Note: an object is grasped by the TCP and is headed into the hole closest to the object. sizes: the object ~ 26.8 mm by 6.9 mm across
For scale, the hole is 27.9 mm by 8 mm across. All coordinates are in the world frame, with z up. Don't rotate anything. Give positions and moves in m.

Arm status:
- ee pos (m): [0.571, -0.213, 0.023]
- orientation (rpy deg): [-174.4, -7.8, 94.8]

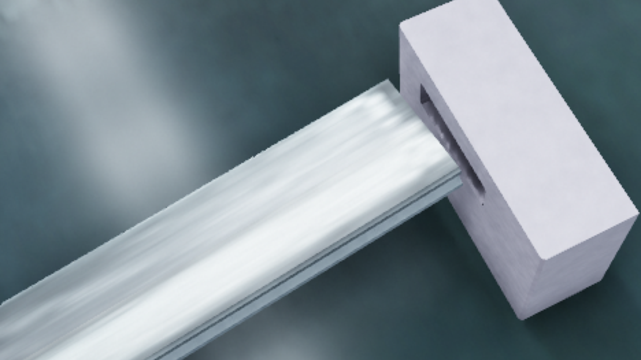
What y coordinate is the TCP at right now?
-0.213
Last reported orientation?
[-174.4, -7.8, 94.8]
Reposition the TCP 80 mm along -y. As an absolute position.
[0.571, -0.293, 0.023]
